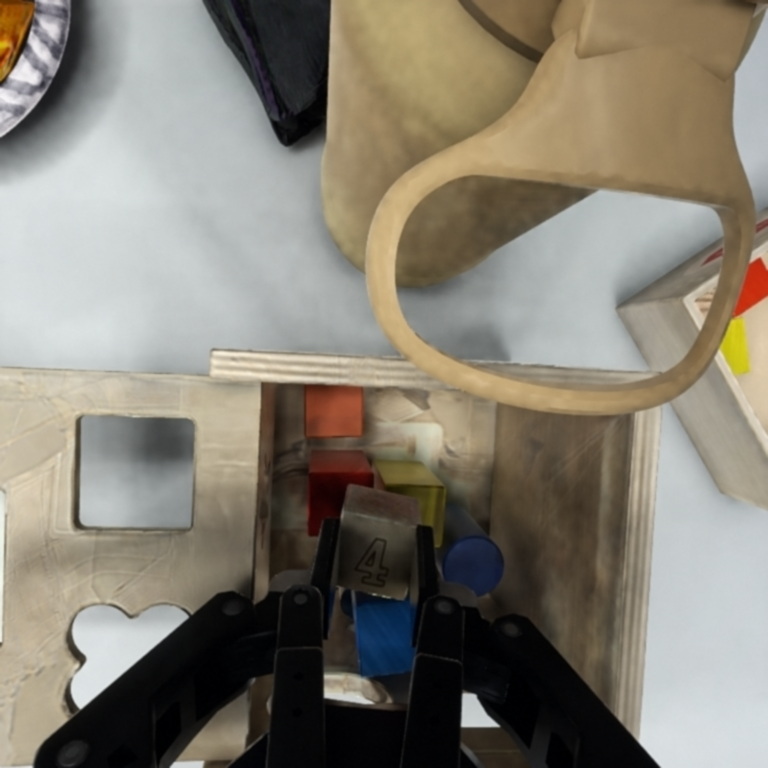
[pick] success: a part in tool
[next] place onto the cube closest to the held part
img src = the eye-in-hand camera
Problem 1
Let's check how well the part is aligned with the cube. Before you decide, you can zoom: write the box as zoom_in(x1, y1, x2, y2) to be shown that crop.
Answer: zoom_in(290, 400, 490, 600)
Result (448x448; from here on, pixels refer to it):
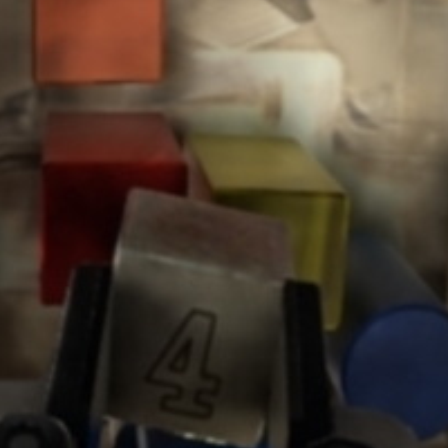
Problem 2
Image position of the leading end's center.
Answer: (192, 277)
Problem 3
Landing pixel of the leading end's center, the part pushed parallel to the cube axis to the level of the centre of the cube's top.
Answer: (182, 245)
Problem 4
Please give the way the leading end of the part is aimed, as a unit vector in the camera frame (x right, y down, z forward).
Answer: [0.00, -0.18, 0.98]
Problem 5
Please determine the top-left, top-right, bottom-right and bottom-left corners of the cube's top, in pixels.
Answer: (41, 162), (189, 162), (185, 306), (38, 308)
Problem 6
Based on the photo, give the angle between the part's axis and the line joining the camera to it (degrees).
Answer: 24.5°
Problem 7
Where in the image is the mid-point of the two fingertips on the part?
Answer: (193, 315)
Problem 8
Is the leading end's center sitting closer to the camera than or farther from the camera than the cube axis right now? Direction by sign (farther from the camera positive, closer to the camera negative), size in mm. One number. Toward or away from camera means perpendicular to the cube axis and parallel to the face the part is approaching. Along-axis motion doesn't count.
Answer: 6
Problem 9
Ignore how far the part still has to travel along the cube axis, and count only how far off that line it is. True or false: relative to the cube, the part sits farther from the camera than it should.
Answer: True
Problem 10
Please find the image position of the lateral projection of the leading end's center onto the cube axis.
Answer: (118, 265)
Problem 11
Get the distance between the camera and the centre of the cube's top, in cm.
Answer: 25.0 cm
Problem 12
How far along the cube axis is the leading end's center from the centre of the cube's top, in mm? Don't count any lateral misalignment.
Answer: 20 mm
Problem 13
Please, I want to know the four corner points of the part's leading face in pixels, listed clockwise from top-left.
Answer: (130, 185), (289, 219), (252, 366), (96, 333)
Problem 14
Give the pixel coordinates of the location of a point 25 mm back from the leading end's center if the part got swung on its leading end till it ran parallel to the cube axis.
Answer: (208, 325)
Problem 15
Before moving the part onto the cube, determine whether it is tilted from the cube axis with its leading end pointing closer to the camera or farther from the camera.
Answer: closer
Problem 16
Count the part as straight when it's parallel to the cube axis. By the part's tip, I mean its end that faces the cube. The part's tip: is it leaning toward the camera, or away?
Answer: toward
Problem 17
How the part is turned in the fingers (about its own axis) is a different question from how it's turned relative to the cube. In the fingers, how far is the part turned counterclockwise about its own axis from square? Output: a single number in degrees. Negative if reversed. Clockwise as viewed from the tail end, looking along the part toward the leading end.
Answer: -8.3
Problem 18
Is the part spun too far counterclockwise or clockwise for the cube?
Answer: Clockwise
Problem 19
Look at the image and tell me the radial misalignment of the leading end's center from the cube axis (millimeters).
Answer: 14 mm
